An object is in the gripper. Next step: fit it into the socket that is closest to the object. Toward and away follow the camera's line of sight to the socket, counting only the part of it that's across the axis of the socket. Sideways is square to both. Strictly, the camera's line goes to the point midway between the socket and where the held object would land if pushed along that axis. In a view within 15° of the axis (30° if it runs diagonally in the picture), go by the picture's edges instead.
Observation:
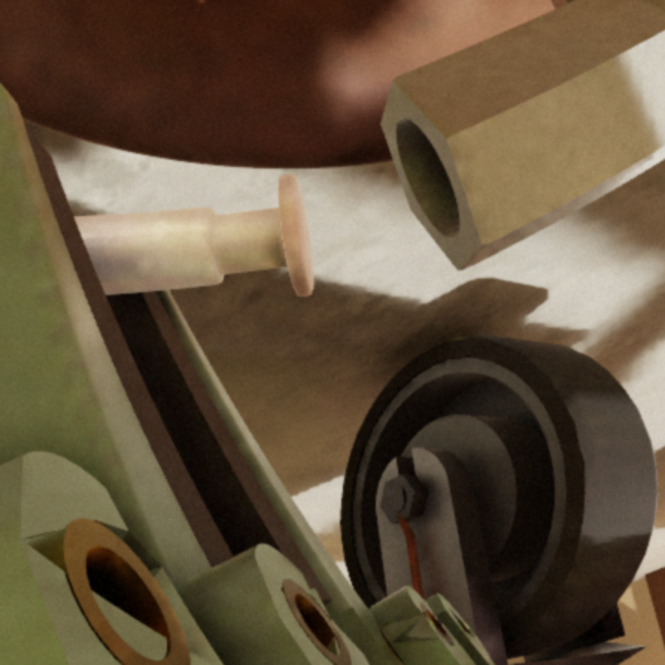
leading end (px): [308, 233]
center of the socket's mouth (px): [426, 178]
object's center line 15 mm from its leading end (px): [170, 249]
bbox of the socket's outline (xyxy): [396, 118, 459, 238]
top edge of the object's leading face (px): [298, 171]

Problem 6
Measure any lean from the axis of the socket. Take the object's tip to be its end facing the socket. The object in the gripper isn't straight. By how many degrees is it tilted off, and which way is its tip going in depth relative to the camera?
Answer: 12°, tip toward the camera

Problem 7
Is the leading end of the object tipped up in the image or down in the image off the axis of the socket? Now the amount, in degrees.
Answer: 13° down

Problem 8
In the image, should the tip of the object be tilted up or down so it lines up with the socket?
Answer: up

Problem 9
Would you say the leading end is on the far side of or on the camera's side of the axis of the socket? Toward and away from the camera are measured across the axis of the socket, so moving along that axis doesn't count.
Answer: camera's side
